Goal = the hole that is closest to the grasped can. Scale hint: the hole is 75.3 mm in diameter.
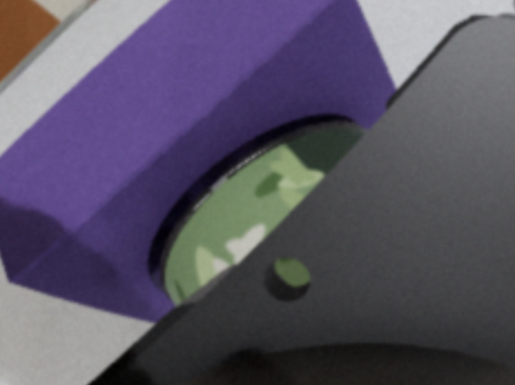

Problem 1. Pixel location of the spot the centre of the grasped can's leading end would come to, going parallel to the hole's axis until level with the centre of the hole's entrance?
[269, 215]
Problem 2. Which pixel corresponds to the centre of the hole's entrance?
[266, 217]
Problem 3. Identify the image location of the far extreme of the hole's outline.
[298, 255]
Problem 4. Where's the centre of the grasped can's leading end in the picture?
[278, 225]
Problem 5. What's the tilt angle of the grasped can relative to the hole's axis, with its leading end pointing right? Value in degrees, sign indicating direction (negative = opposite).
0.0
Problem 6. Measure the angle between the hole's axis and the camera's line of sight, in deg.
62.5
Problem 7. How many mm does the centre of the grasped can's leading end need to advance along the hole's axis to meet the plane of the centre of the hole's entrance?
4.2 mm
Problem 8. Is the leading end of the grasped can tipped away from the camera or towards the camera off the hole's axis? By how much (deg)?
3.3 degrees away
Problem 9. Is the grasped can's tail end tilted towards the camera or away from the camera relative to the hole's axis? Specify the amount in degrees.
3.3 degrees towards
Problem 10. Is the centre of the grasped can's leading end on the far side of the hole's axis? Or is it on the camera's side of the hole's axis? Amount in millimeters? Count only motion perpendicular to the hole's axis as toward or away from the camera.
0.4 mm to the far side
